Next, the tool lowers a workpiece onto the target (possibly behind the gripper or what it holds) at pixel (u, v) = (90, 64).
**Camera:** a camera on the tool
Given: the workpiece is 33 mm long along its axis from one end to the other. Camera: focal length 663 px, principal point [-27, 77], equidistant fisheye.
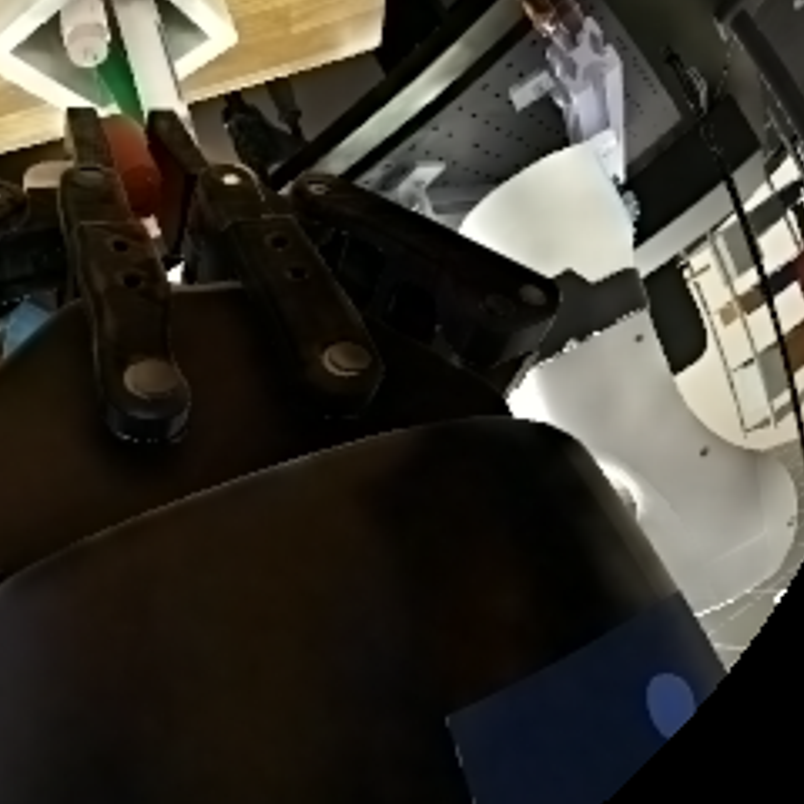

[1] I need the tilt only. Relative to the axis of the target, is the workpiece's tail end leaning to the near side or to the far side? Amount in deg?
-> near side, 33°
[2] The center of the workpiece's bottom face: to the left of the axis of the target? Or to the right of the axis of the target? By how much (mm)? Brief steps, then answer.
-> Leading end at [114, 140], target at [90, 64]
Gap along the axis ≈ 26.7 mm
Pushed straight on, it lands at [100, 67]
Its miss has a component of 8.7 px right
Scale that way ≈ 3.35 px/mm
Offset = 8.7 / 3.35 = 2.6 mm
Answer: right, 2.6 mm
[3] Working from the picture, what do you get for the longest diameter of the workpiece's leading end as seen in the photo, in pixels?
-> 58 px
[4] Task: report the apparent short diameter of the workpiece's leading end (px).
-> 52 px
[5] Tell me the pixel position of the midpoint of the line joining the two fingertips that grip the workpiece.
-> [120, 142]
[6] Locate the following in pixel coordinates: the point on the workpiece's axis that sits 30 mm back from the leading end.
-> [135, 188]
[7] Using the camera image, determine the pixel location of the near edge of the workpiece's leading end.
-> [108, 114]
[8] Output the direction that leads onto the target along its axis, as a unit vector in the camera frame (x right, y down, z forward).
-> [-0.03, -0.76, 0.65]
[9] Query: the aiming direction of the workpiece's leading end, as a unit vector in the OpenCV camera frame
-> [0.04, -0.28, 0.96]
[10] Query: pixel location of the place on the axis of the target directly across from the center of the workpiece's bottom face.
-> [104, 137]
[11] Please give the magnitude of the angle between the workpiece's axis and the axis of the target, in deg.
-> 33°
